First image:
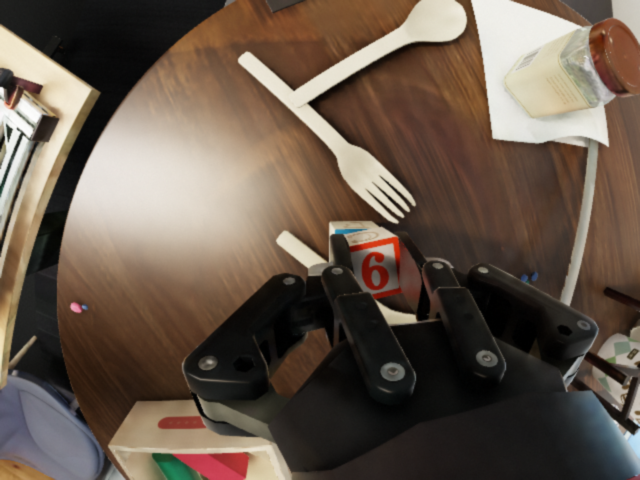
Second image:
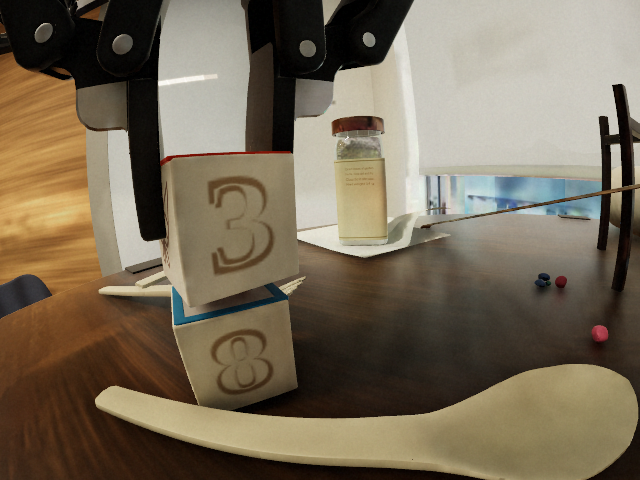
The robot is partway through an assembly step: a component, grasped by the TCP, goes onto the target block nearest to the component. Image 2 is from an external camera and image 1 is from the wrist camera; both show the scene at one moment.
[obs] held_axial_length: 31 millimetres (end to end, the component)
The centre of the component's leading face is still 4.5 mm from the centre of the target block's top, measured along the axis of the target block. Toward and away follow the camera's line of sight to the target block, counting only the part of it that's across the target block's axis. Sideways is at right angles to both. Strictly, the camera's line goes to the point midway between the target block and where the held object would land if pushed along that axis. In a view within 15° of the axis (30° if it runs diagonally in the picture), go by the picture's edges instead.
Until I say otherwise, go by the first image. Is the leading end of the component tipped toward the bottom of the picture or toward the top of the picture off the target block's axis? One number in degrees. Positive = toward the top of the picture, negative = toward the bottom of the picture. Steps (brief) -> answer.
Leading end at (362, 256)
30 mm back along its center line: (372, 271)
If it were straight, that would be at (373, 270)
The difference has a component of 1.1 px toward the bottom of the picture
At about 1.98 px/mm, that's 1.1 / 1.98 = 0.6 mm
Its rear end leans asin(0.6 / 30) = 1° that way, so its leading end points toward the top of the picture
Final answer: +1
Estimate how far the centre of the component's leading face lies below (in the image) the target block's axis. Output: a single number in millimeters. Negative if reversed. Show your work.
Leading end at (362, 256), target block at (358, 252)
Gap along the axis ≈ 4.5 mm
Pushed straight on, it lands at (361, 254)
Its miss has a component of 1.6 px toward the bottom of the picture
Scale that way ≈ 1.67 px/mm
Offset = 1.6 / 1.67 = 1.0 mm
Final answer: +1.0
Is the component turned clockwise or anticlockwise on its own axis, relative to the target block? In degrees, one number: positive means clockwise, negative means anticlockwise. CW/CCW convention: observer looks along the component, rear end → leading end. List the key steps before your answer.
Across its leading end, its midline runs from (338, 261) to (386, 250)
Matched to the target block, that would run from (337, 256) to (386, 255)
So it's rolled about 11° anticlockwise
Final answer: -11
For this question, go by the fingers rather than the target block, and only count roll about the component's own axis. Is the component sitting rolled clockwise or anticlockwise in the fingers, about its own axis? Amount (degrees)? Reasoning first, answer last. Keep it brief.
Across its leading end, its midline runs from (338, 261) to (386, 250)
Square in the fingers, that would run from (337, 257) to (386, 255)
So it's rolled about 10° anticlockwise
Final answer: anticlockwise, 10 deg
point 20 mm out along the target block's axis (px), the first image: (364, 261)
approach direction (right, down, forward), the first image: [-0.05, -0.19, 0.98]
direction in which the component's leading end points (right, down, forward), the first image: [-0.05, -0.20, 0.98]
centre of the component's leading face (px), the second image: (225, 275)
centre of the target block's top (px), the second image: (222, 291)
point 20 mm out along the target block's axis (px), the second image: (210, 218)
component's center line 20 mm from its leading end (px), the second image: (214, 199)
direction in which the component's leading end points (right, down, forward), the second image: [0.06, 0.97, 0.23]
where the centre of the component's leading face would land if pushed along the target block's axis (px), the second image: (227, 291)
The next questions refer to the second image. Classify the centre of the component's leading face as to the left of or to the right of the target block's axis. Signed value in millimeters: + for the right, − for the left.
+1.6
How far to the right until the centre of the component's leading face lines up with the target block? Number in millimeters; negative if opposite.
-1.6
